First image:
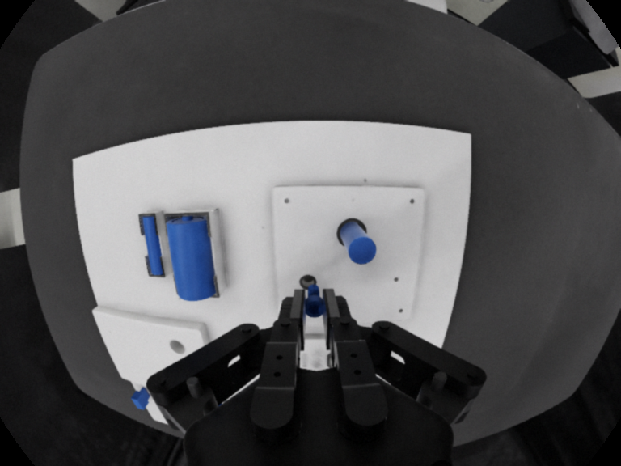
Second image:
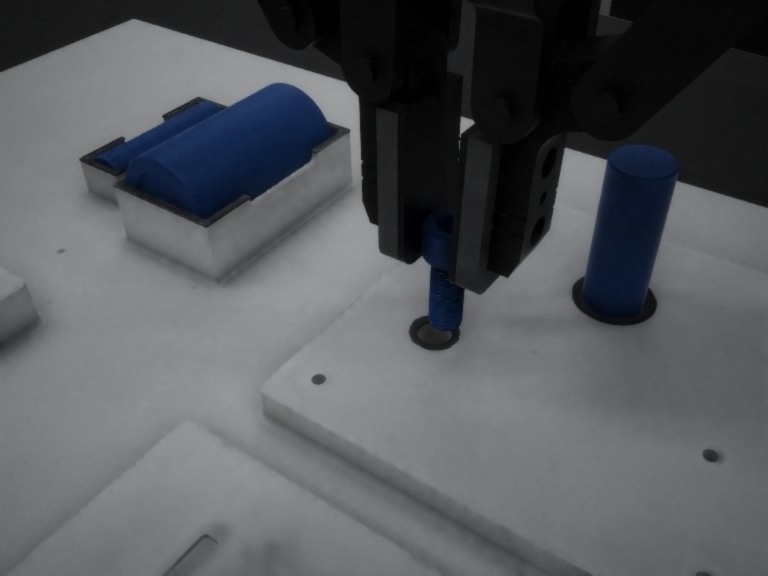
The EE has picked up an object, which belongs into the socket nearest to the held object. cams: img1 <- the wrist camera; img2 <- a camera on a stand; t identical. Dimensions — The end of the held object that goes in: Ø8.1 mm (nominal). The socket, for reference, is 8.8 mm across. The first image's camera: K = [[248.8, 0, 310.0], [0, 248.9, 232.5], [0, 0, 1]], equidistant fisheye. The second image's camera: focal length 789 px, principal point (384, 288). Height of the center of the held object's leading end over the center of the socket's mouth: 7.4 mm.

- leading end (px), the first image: (313, 289)
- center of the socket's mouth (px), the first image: (308, 282)
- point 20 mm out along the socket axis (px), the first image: (307, 294)
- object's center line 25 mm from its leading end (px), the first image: (313, 306)
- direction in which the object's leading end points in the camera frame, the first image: [0.00, -0.24, 0.97]
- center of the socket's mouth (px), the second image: (434, 332)
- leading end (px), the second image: (445, 320)
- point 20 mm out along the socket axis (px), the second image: (436, 269)
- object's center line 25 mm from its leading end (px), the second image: (449, 236)
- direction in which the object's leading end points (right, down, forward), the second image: [0.01, 0.76, 0.65]
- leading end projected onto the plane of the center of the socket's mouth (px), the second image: (444, 343)
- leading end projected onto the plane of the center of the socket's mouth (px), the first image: (313, 284)
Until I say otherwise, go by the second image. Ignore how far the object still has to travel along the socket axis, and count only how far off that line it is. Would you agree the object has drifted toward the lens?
Yes
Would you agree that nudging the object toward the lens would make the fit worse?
Yes
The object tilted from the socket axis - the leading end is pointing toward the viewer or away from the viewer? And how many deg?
away, 1°
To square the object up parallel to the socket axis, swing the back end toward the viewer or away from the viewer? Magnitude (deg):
away, 1°
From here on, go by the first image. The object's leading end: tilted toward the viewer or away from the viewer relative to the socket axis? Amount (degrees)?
toward, 1°
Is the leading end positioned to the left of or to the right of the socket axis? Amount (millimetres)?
right, 4.1 mm
